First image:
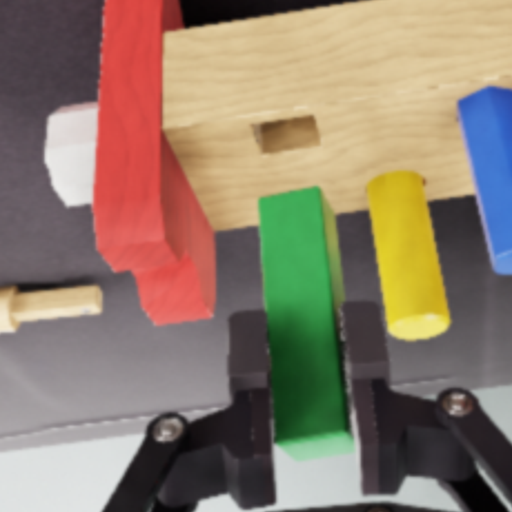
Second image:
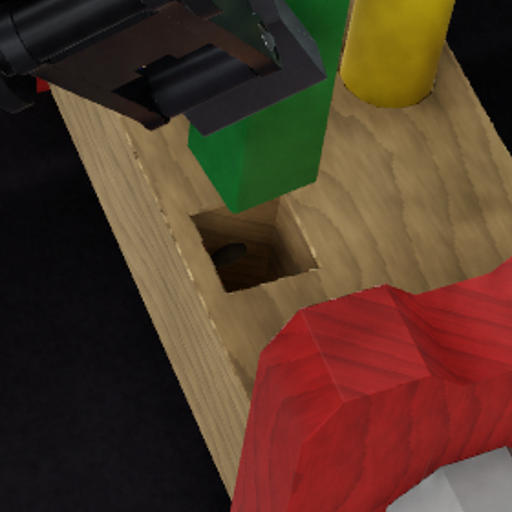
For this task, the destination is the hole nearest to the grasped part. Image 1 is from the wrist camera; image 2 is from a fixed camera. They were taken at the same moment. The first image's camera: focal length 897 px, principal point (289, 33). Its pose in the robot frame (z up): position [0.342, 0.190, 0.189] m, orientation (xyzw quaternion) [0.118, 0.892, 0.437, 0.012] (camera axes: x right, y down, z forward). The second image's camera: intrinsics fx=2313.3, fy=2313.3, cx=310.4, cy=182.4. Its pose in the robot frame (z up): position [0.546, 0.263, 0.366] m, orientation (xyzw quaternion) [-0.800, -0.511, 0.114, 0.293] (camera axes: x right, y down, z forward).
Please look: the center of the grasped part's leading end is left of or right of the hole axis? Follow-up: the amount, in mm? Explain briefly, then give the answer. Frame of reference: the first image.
Leading end at (296, 203), hole at (287, 136)
Gap along the axis ≈ 20.0 mm
Pushed straight in, it lands at (289, 131)
Its miss has a component of 2.1 px right
Scale that way ≈ 4.03 px/mm
Offset = 2.1 / 4.03 = 0.5 mm
Answer: 0.5 mm right
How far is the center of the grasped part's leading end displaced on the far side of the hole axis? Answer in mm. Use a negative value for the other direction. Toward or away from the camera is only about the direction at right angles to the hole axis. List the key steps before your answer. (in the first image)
The first image: leading end at (296, 203), hole at (287, 136)
The second image: leading end at (252, 164), hole at (255, 240)
Let g be the gap along the axis, d the offset away from the first image's camera, and s the offset to the right in the first image
s ≈ 0.5 mm
In the first image it looks 15.8 mm out along the axis: 0.85 g + 0.52 d = 15.8
In the second image it looks -2.4 mm across the axis (right is positive): 0.91 d - 0.41 s = -2.4
Solving: g = 20.1 mm, d = -2.4 mm
Answer: -2.4
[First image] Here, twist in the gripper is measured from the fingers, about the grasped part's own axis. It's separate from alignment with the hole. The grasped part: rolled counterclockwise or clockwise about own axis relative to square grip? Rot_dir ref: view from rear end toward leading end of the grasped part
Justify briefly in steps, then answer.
Across its leading end, its midline runs from (265, 210) to (327, 197)
Square in the fingers, that would run from (264, 206) to (328, 201)
So it's rolled about 14° counterclockwise
Answer: Counterclockwise
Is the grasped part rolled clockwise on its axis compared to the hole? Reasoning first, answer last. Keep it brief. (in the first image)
Across its leading end, its midline runs from (265, 210) to (327, 197)
Matched to the hole, that would run from (264, 208) to (328, 199)
So it's rolled about 7° counterclockwise
Answer: No
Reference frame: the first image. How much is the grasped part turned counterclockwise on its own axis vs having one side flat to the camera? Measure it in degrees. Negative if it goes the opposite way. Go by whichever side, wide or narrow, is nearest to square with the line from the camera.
13
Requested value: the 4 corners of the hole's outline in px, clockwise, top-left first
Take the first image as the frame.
(251, 124), (314, 115), (322, 147), (262, 156)
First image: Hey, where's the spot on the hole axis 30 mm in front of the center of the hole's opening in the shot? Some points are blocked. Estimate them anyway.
(298, 248)
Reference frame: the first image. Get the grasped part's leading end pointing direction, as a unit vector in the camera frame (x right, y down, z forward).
[-0.08, -0.77, 0.63]
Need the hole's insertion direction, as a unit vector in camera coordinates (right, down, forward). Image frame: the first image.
[-0.08, -0.78, 0.62]
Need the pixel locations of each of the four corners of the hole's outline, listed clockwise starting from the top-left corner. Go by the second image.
(190, 213), (282, 188), (320, 266), (227, 293)
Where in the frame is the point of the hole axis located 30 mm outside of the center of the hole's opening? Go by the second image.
(275, 123)
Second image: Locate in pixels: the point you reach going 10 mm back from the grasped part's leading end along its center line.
(258, 123)
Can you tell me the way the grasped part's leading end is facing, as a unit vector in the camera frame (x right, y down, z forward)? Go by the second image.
[-0.11, 0.58, 0.81]
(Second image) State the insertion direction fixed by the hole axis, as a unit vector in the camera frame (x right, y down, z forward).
[-0.12, 0.58, 0.80]
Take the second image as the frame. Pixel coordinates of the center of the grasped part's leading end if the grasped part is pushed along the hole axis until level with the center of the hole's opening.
(239, 240)
